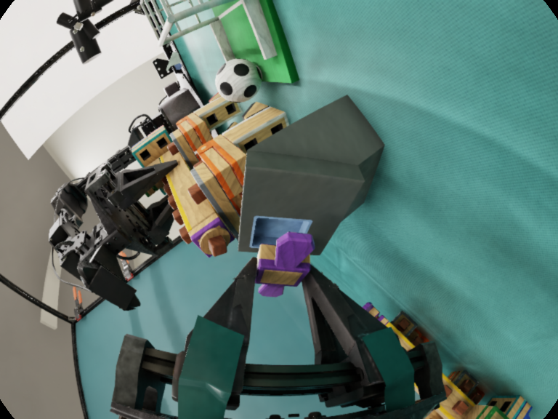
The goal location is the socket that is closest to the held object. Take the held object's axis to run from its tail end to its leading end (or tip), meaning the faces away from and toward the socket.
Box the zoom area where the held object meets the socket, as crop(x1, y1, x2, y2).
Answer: crop(230, 210, 330, 310)
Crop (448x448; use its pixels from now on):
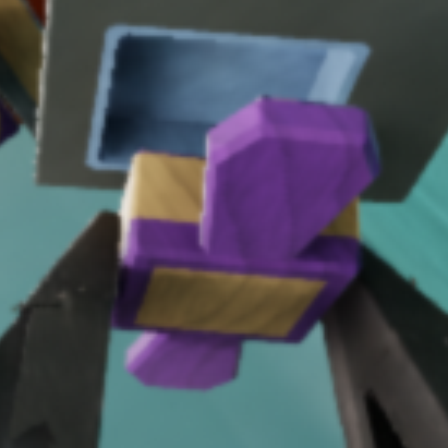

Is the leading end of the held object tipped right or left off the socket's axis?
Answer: Right

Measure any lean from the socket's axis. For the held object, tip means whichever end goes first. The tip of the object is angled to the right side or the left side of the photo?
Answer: It is angled to the right side.

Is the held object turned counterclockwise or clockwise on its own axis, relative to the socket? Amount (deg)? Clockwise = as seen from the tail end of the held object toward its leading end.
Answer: Clockwise, 1 degree

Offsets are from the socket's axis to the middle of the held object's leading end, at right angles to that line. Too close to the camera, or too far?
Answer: Too far.

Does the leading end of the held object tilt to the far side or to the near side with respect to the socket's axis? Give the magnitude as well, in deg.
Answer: Near side, 3 degrees

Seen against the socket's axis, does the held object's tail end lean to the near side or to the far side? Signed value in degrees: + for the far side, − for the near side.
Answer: 3
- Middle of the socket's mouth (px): (218, 111)
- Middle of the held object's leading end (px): (226, 206)
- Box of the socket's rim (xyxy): [97, 33, 357, 174]
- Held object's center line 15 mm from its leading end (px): (225, 299)
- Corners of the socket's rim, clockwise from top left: (118, 33), (357, 51), (300, 174), (97, 163)
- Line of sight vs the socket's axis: 56 degrees
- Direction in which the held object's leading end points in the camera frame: [0.02, -0.79, 0.61]
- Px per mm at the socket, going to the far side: 3.7
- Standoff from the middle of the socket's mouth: 13 mm
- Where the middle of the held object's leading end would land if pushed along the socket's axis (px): (222, 134)
